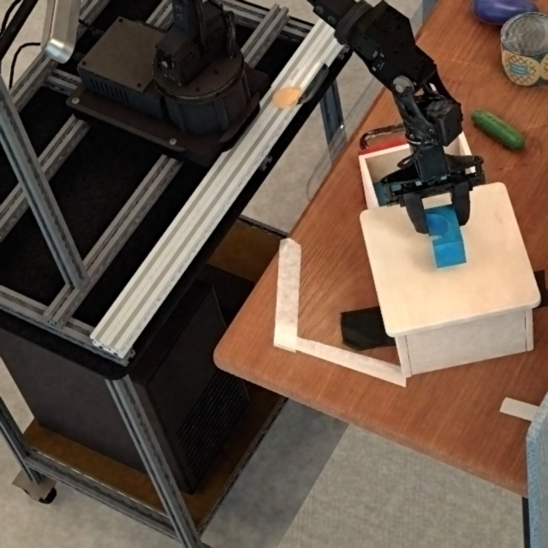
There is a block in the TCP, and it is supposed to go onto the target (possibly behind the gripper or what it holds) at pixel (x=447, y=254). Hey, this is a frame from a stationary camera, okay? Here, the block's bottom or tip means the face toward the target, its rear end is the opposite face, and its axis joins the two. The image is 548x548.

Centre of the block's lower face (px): [446, 246]
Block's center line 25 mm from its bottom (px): [443, 227]
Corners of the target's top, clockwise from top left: [358, 210], [505, 179], [542, 301], [386, 334]
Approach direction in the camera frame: [0.15, 0.56, 0.82]
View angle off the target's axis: 34.8°
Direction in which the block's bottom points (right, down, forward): [0.19, 0.75, 0.63]
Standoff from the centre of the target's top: 15.1 mm
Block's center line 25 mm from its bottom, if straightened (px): [445, 232]
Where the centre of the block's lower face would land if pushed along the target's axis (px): [447, 255]

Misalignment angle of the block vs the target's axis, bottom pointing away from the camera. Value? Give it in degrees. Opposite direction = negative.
-15.3

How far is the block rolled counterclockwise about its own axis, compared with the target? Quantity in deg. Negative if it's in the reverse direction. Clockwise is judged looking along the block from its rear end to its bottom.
-1.4

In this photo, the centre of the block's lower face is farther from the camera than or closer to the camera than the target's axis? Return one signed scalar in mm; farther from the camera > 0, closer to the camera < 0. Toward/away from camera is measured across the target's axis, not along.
-1.2
